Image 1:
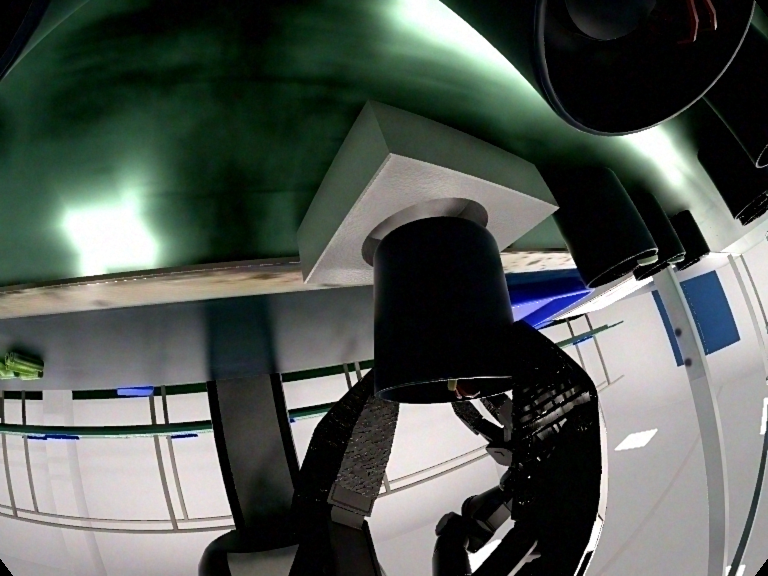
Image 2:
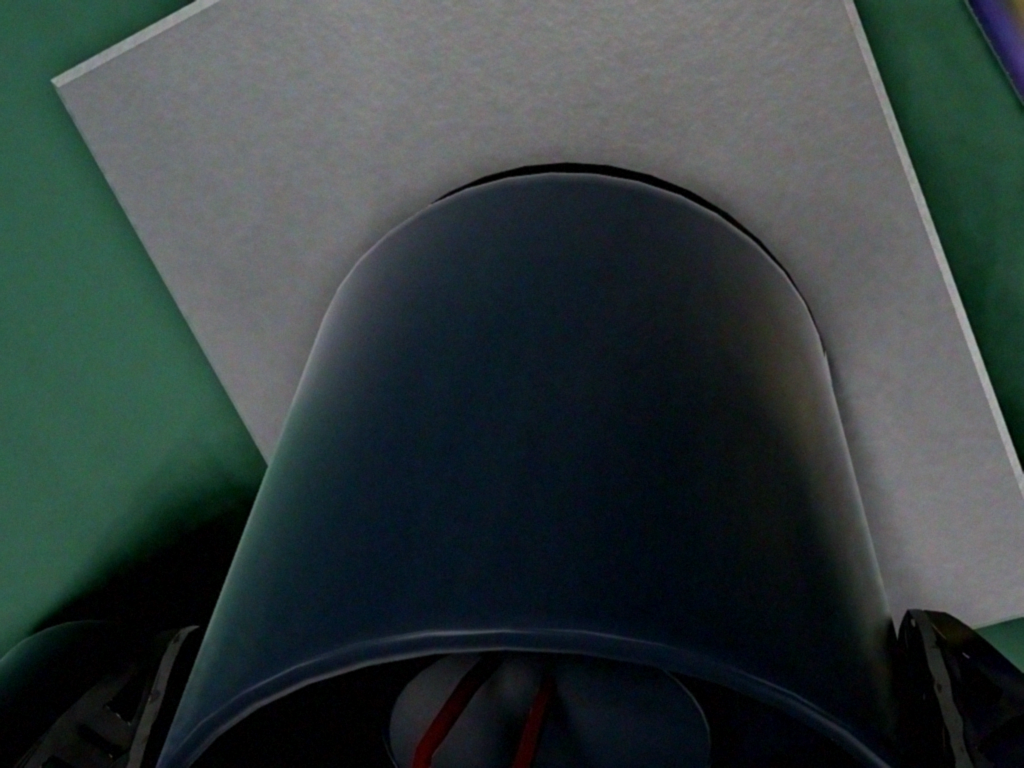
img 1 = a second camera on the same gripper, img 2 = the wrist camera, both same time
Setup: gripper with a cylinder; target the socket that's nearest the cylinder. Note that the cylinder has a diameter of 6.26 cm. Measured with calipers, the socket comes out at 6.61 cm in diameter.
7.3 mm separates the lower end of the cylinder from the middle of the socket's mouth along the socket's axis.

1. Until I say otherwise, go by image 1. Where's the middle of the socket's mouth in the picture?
(426, 239)

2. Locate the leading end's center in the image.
(435, 254)

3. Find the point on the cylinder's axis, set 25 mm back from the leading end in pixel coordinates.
(441, 299)

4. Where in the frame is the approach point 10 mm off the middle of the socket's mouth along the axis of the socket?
(432, 256)

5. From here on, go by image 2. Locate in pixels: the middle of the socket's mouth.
(574, 411)

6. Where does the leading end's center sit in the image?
(566, 395)

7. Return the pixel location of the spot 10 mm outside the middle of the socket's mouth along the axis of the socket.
(562, 443)

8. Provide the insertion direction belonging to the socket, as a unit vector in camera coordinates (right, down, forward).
[0.19, -0.38, 0.90]

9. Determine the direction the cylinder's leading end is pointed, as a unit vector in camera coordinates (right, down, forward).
[0.07, -0.58, 0.81]

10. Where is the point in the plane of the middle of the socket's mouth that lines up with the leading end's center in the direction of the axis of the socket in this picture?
(574, 373)

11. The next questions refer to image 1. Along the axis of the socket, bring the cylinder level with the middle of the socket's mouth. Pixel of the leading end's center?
(431, 242)

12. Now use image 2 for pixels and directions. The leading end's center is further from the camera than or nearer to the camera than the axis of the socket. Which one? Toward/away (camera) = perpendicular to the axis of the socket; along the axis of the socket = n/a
nearer

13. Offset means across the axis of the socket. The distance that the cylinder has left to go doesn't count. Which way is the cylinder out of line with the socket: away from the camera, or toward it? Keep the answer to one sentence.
It is out of line toward the camera.

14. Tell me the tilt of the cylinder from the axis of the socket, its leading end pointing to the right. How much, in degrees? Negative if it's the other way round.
-10.2

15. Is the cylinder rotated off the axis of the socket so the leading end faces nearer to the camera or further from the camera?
nearer

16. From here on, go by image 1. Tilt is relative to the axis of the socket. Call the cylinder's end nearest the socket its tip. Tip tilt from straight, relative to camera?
9.8° away from the camera.

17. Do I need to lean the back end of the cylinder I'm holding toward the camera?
No.
